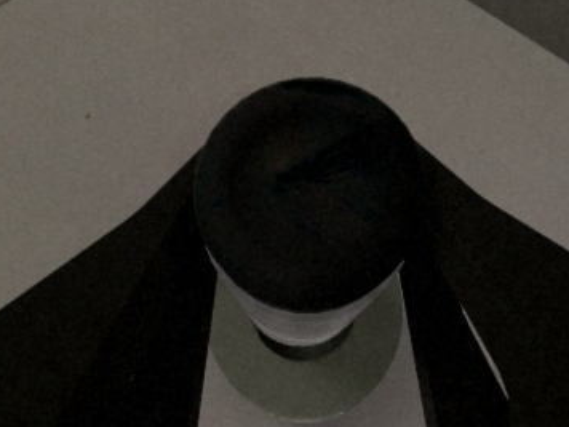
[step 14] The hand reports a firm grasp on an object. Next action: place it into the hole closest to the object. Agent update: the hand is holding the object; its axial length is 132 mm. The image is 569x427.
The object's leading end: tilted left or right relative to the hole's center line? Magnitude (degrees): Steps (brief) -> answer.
Leading end at [301, 279]
50 mm back along its center line: [295, 259]
If it were straight, that would be at [297, 238]
The difference has a component of 2.4 px left
At about 3.52 px/mm, that's 2.4 / 3.52 = 0.7 mm
Its upper end leans asin(0.7 / 50) = 1° that way, so its leading end points right
Final answer: Right, 1°
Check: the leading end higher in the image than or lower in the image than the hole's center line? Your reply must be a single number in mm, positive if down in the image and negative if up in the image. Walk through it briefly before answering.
Leading end at [301, 279], hole at [303, 300]
Gap along the axis ≈ 37.2 mm
Pushed straight in, it lands at [302, 300]
Its miss has a component of 0.9 px down in the image
Scale that way ≈ 2.61 px/mm
Offset = 0.9 / 2.61 = 0.3 mm
Final answer: 0.3
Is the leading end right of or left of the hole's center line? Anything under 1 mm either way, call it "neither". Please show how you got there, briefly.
Leading end at [301, 279], hole at [303, 300]
Gap along the axis ≈ 37.2 mm
Pushed straight in, it lands at [302, 300]
Its miss has a component of 0.4 px left
Scale that way ≈ 2.4 px/mm
Offset = 0.4 / 2.4 = 0.2 mm
Final answer: neither
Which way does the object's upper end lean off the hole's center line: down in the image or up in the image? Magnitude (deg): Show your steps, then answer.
Leading end at [301, 279]
50 mm back along its center line: [295, 259]
If it were straight, that would be at [297, 238]
The difference has a component of 20.6 px down in the image
At about 3.64 px/mm, that's 20.6 / 3.64 = 5.7 mm
Its upper end leans asin(5.7 / 50) = 7° that way, so its leading end points up in the image
Final answer: Down, 7°
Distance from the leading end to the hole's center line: 0.4 mm
